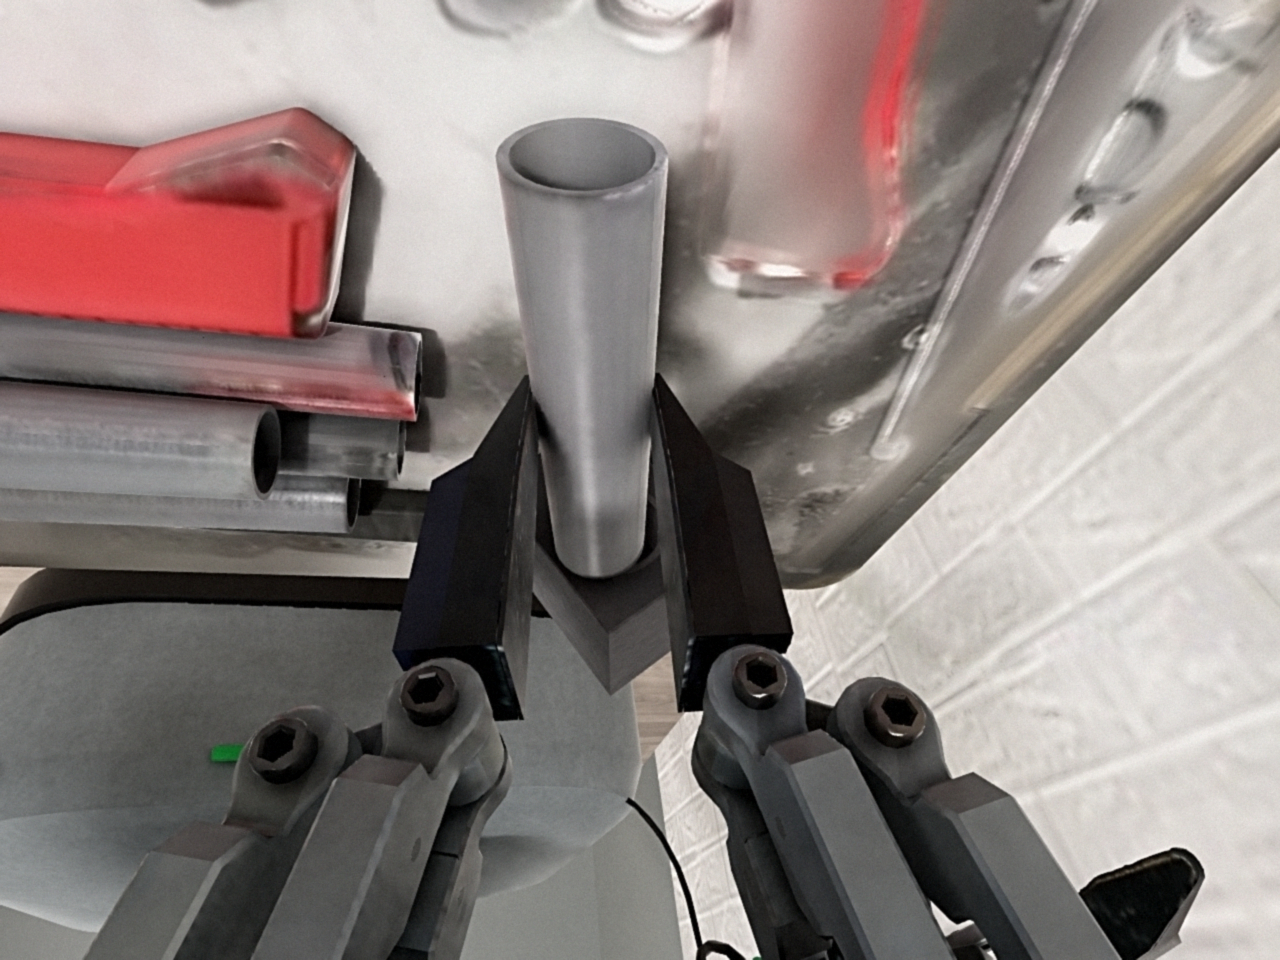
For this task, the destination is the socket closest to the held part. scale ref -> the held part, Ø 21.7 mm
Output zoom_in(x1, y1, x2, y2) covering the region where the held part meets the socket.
zoom_in(320, 220, 800, 700)
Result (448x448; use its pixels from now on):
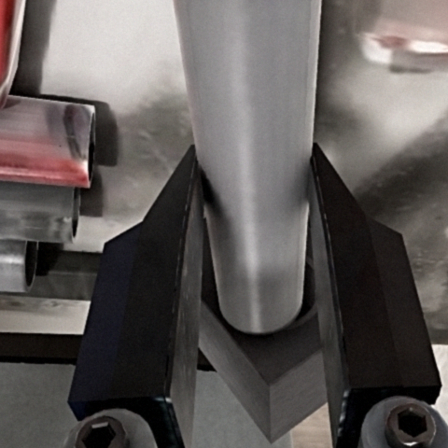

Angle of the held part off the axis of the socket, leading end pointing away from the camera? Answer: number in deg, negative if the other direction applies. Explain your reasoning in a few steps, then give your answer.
If it were straight, the held part would be seen about 34° from end-on
It's seen about 32° from end-on
Its tail end leans 34 - 32 = 2° nearer to the camera, so its leading end points further from the camera
Answer: 2

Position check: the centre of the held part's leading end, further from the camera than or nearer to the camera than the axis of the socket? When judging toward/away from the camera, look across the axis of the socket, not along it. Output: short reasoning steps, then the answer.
Leading end at (260, 298), socket at (273, 286)
Gap along the axis ≈ 7.8 mm
Pushed straight in, it lands at (261, 314)
Its miss has a component of 27.5 px nearer to the camera
Scale that way ≈ 3.02 px/mm
Offset = 27.5 / 3.02 = 9.1 mm
Answer: Nearer
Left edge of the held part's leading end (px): (218, 299)
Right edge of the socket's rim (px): (318, 284)
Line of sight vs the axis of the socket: 35°
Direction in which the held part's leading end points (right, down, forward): [-0.03, 0.61, 0.79]
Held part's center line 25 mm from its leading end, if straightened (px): (258, 237)
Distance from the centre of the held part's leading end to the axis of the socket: 9.7 mm
